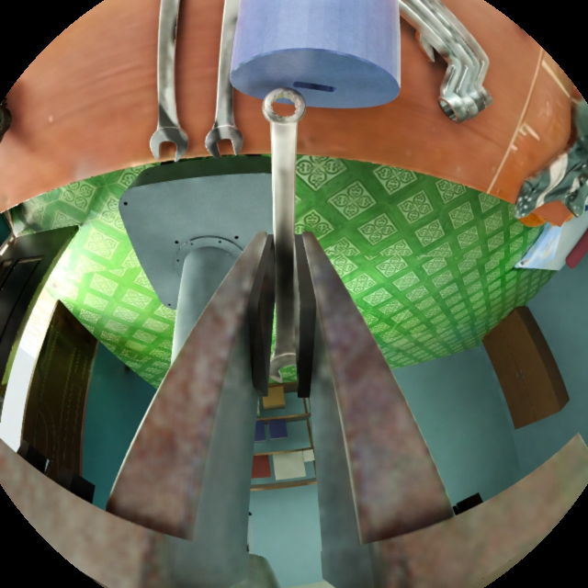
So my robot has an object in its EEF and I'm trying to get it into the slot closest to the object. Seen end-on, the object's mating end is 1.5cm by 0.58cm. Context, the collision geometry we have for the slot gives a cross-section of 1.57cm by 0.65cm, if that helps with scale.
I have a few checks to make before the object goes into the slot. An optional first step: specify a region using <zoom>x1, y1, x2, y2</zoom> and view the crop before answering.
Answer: <zoom>190, 30, 390, 230</zoom>
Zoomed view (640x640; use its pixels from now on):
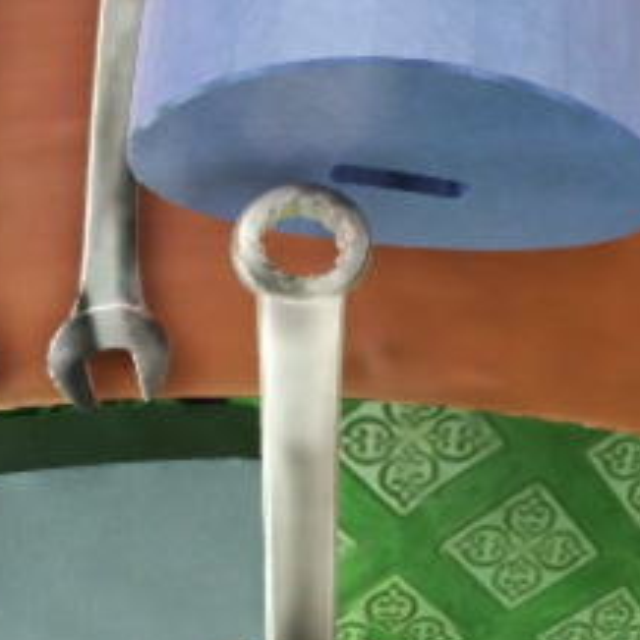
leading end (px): (301, 186)
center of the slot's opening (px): (399, 181)
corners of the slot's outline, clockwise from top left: (335, 162), (474, 185), (455, 200), (325, 180)
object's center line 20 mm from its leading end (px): (301, 350)
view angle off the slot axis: 69°
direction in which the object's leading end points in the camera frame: [0.00, -0.88, -0.47]
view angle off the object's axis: 69°
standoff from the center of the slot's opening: 3.0 mm
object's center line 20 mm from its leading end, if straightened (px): (289, 350)
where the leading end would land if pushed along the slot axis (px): (303, 164)
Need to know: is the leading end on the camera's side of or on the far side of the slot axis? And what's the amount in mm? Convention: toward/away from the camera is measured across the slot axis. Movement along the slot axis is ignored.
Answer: 3.7 mm to the camera's side
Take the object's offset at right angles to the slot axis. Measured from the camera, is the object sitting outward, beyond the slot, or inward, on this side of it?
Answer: Inward
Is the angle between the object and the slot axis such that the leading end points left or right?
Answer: left
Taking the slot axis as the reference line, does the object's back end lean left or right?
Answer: right
